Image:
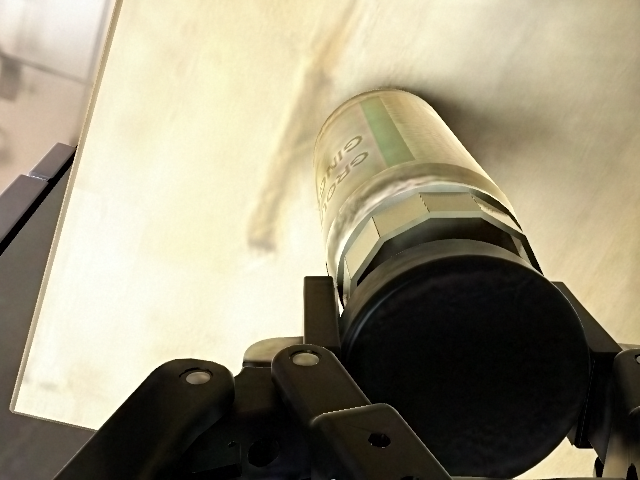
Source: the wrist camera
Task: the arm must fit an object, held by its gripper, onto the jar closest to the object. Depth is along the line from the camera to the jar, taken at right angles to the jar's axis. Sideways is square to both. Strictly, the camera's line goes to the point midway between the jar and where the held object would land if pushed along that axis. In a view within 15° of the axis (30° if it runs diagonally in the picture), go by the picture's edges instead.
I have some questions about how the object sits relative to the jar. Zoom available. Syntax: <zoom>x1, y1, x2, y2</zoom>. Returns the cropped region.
<zoom>210, 90, 600, 480</zoom>
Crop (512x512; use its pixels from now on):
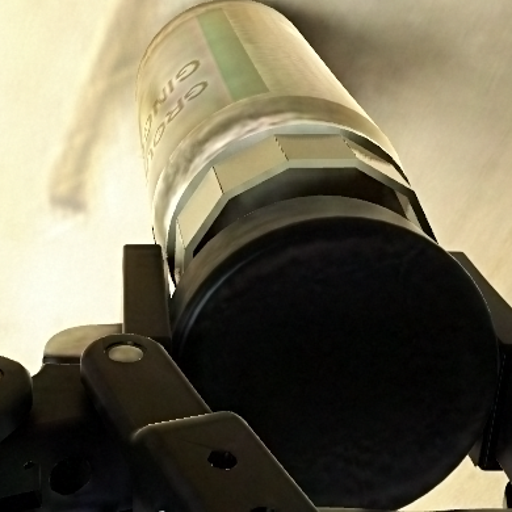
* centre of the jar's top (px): x=309, y=277
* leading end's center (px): x=313, y=341
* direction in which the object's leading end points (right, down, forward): [-0.03, -0.22, 0.97]
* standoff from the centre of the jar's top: 7 mm
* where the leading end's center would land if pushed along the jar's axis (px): x=303, y=317
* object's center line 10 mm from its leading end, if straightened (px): x=329, y=378

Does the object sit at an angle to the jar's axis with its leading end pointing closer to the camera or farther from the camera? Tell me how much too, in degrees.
11.8° farther

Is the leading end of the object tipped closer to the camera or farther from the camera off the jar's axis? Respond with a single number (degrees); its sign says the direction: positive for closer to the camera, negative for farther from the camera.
-11.8

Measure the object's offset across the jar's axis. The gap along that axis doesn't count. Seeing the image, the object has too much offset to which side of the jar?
The left

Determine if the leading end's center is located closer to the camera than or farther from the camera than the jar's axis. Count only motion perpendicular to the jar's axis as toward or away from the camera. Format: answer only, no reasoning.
farther

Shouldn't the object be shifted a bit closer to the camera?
Yes
